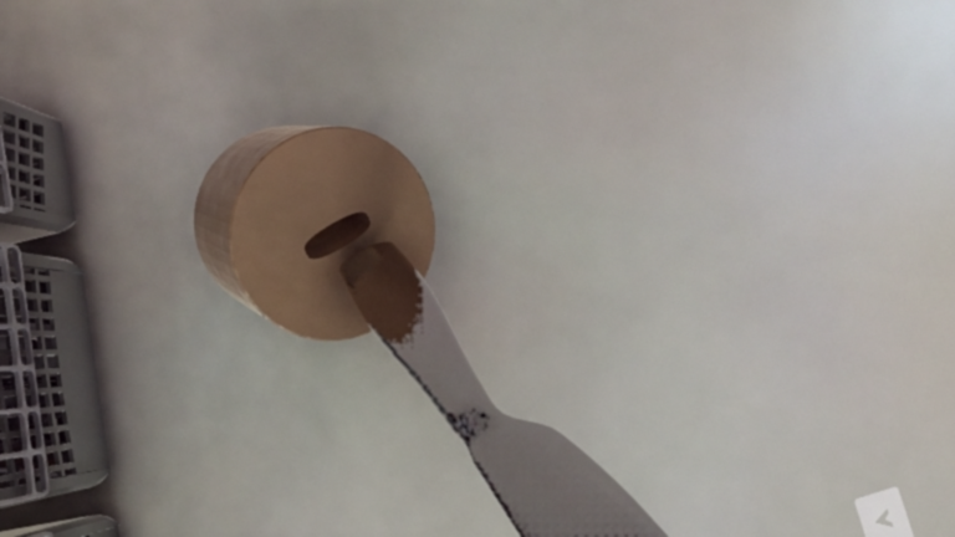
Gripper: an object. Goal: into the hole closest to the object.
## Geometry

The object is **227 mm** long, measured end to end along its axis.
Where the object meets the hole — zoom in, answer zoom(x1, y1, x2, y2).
zoom(200, 110, 460, 370)
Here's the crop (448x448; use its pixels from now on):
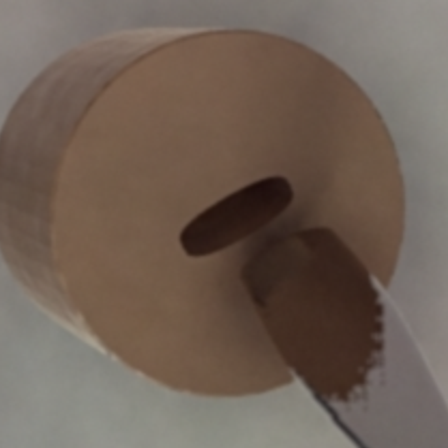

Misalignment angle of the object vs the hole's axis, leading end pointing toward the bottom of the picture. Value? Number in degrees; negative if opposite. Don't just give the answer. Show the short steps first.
Leading end at (284, 251)
50 mm back along its center line: (353, 350)
If it were straight, that would be at (402, 290)
The difference has a component of 71.8 px toward the bottom of the picture
At about 6.65 px/mm, that's 71.8 / 6.65 = 10.8 mm
Its rear end leans asin(10.8 / 50) = 12° that way, so its leading end points toward the top of the picture
=> -12

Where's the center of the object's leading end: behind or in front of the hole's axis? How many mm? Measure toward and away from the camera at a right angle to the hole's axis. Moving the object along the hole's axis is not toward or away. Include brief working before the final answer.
Leading end at (284, 251), hole at (237, 216)
Gap along the axis ≈ 3.5 mm
Pushed straight in, it lands at (277, 249)
Its miss has a component of 48.2 px away from the viewer
Scale that way ≈ 5.35 px/mm
Offset = 48.2 / 5.35 = 9.0 mm
=> behind, 9.0 mm

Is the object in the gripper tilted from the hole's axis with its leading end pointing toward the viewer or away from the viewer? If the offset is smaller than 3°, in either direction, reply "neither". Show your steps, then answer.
Leading end at (284, 251)
50 mm back along its center line: (353, 350)
If it were straight, that would be at (402, 290)
The difference has a component of 24.3 px toward the viewer
At about 6.04 px/mm, that's 24.3 / 6.04 = 4.0 mm
Its rear end leans asin(4.0 / 50) = 5° that way, so its leading end points away from the viewer
=> away

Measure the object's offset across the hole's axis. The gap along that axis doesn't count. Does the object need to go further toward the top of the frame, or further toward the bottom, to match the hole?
Further toward the top

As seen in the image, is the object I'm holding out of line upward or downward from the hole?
downward
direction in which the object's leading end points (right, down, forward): [-0.31, -0.31, 0.90]
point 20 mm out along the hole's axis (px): (277, 228)
